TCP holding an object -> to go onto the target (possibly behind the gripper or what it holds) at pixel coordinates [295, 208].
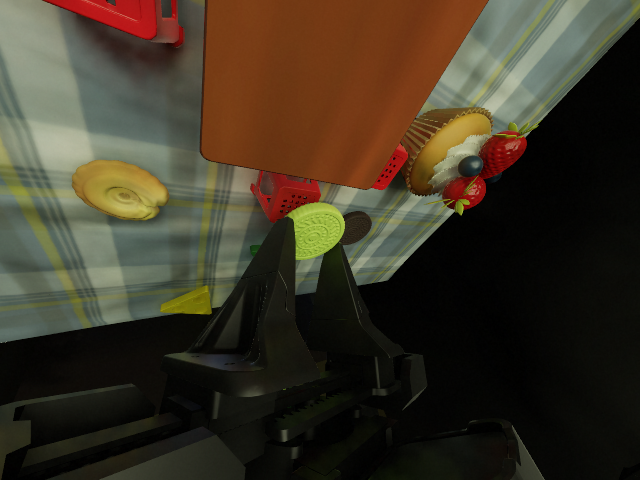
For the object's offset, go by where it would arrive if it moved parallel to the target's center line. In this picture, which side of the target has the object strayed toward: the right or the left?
It has strayed toward the right.
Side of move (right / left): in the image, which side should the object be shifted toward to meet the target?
Left
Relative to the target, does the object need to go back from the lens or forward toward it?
Forward toward the lens, 10.7 mm.
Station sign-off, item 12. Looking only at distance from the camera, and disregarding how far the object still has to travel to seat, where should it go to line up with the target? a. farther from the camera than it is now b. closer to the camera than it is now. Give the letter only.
b
